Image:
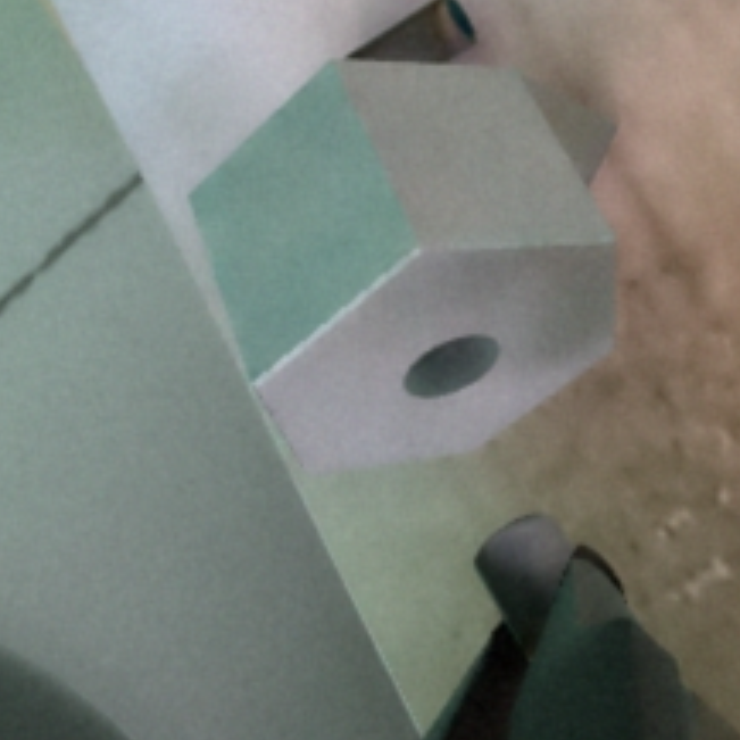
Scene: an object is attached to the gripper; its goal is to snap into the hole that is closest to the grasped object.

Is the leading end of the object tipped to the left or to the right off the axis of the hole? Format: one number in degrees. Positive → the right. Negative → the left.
-8
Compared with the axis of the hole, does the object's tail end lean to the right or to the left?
Right
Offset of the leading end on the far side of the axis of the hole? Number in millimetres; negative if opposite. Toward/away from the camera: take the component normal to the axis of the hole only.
0.7
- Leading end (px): (512, 541)
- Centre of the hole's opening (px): (452, 367)
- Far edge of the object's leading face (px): (520, 557)
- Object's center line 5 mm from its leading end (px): (538, 581)
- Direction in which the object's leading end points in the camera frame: [-0.47, -0.68, 0.56]
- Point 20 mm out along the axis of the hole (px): (525, 525)
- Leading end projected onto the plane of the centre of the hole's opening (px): (438, 376)
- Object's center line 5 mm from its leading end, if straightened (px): (532, 585)
